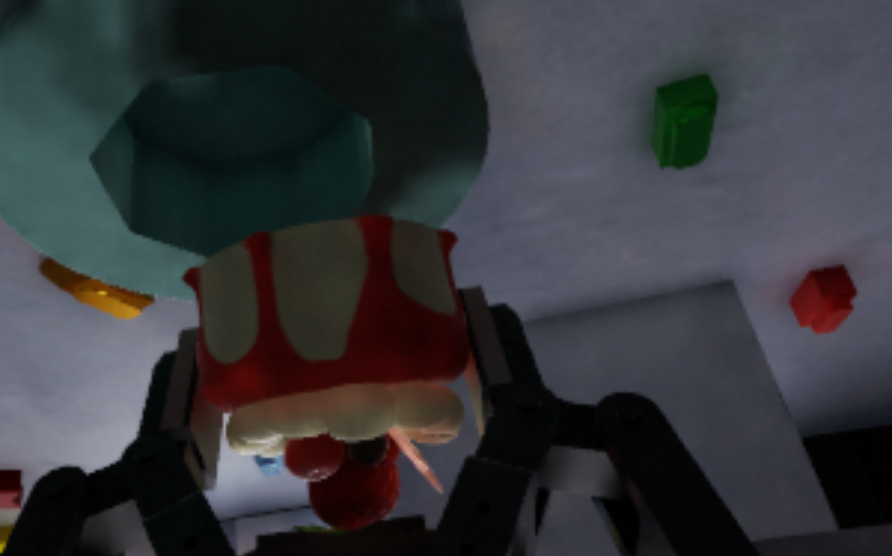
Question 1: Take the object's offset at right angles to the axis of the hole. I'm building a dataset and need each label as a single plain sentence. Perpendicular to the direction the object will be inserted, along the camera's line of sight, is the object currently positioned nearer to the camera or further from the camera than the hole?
It is positioned further from the camera.

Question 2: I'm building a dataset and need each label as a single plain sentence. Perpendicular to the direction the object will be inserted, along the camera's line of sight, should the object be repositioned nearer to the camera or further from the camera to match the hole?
It should be repositioned nearer to the camera.

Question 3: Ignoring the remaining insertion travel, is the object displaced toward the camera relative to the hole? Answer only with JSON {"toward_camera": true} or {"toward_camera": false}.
{"toward_camera": false}

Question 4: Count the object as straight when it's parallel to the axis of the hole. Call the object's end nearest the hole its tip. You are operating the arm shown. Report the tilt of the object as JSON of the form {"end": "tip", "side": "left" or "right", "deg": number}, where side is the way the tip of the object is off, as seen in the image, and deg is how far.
{"end": "tip", "side": "left", "deg": 3}

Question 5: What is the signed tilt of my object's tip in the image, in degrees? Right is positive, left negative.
-3°

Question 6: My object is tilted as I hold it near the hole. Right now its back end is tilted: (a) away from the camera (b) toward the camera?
a

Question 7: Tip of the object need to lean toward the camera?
No

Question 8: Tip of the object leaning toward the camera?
Yes

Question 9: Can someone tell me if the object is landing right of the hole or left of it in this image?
It's landing right of it.

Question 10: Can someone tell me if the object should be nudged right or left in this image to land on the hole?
It should be nudged left.
